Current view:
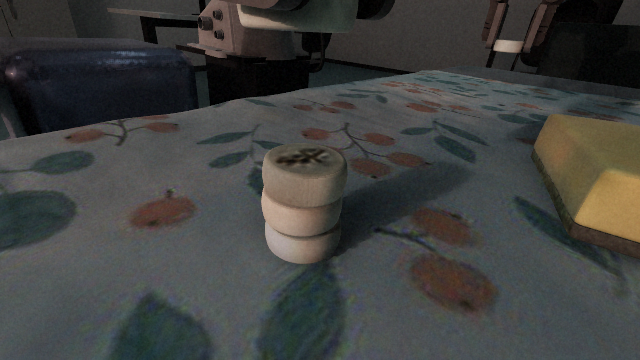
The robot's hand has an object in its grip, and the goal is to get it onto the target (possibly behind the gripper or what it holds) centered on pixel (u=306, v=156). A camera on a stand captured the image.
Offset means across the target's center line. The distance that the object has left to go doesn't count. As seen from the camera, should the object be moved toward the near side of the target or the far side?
far
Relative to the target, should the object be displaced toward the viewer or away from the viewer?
Away from the viewer
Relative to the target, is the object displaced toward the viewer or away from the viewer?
Toward the viewer
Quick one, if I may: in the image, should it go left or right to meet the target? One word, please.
right
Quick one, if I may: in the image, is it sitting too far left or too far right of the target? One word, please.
left
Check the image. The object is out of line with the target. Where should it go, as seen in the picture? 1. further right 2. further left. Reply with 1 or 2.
1
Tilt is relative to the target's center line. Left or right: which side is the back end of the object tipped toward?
Left
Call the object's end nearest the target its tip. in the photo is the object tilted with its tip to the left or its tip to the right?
right
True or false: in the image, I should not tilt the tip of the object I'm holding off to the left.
False
